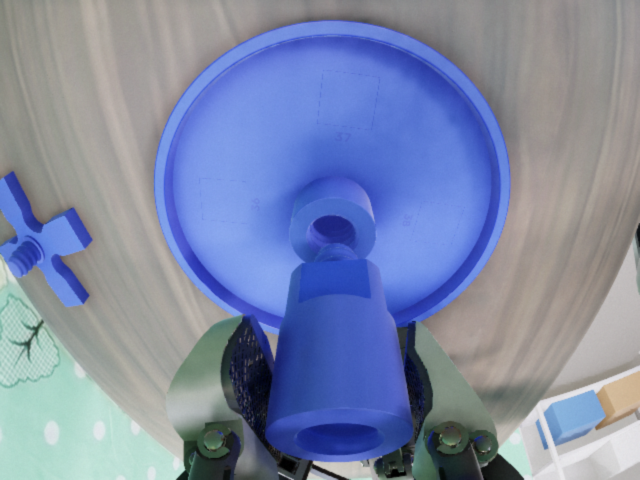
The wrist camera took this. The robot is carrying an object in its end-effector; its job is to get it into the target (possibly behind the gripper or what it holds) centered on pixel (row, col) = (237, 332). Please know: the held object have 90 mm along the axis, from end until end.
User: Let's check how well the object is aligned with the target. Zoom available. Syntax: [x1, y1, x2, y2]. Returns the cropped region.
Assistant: [250, 160, 470, 380]
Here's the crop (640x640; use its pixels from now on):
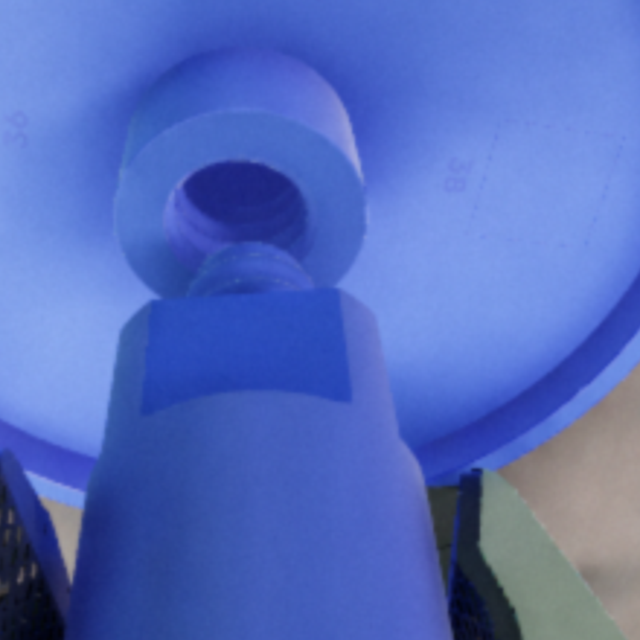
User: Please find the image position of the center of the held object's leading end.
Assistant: (250, 281)
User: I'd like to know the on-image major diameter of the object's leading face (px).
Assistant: 107 px
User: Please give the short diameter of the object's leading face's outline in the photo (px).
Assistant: 86 px
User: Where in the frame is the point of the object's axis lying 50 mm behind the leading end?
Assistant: (256, 516)
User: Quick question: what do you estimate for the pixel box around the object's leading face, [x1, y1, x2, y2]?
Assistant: [197, 237, 303, 322]
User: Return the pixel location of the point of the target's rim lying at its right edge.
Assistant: (317, 224)
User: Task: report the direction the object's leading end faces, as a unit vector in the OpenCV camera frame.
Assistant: [0.02, -0.55, 0.84]
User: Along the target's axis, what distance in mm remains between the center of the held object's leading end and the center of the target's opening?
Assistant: 8.8 mm
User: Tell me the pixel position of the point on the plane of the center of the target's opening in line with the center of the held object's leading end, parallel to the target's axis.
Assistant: (250, 250)
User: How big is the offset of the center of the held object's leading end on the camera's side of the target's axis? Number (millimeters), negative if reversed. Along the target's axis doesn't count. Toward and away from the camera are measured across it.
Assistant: -5.3
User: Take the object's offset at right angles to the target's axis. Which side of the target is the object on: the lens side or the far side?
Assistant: the far side
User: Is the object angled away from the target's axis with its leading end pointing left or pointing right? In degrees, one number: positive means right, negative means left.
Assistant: 0
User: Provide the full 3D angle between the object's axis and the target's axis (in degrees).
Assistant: 1°
